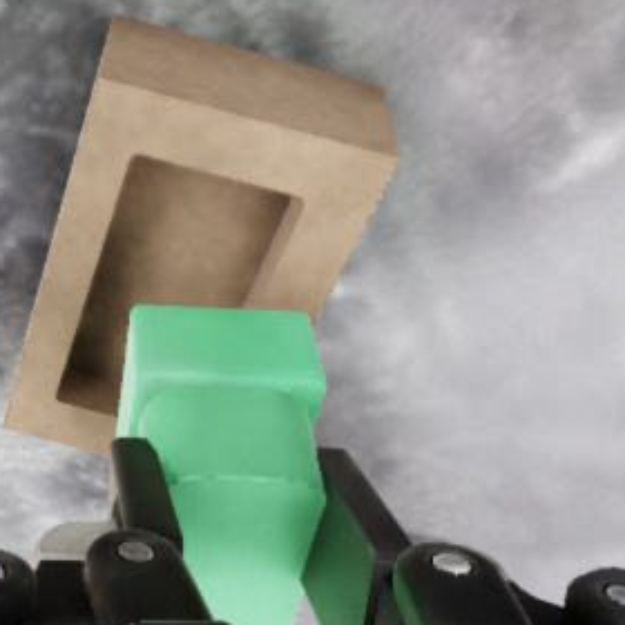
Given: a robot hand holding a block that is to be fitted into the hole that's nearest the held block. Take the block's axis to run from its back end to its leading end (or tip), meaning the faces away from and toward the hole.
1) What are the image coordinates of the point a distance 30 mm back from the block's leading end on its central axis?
[211, 556]

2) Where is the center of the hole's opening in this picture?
[168, 310]

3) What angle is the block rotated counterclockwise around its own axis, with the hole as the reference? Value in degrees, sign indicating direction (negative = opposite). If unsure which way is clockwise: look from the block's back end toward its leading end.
10

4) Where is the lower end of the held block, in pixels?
[196, 432]

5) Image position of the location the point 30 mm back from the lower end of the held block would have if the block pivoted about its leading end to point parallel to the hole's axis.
[190, 553]

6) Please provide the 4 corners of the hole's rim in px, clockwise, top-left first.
[132, 151], [307, 199], [197, 438], [54, 400]

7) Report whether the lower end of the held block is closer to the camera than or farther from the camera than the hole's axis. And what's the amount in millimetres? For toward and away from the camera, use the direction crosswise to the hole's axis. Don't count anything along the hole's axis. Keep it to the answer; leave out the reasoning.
Farther, 18 mm

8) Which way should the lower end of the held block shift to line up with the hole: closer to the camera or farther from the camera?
Closer

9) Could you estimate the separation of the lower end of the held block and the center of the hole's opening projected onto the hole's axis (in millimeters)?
15 mm

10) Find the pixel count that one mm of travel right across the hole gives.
5.1

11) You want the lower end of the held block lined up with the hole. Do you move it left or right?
Left

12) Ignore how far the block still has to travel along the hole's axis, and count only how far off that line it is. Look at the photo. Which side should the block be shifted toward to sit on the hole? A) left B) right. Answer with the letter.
A

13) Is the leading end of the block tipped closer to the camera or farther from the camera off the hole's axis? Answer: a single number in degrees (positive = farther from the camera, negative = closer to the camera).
-1

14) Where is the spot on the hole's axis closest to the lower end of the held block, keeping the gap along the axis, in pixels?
[163, 361]

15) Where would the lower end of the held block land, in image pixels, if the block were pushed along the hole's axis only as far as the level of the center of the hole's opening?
[199, 379]

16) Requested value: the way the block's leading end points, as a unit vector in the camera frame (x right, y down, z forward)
[0.03, -0.65, 0.76]

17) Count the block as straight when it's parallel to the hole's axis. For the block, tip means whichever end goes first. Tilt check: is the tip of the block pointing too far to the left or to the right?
left

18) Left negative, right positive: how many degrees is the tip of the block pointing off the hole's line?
-7°

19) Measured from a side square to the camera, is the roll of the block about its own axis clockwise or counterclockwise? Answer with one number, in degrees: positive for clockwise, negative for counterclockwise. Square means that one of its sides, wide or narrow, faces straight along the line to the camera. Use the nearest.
12
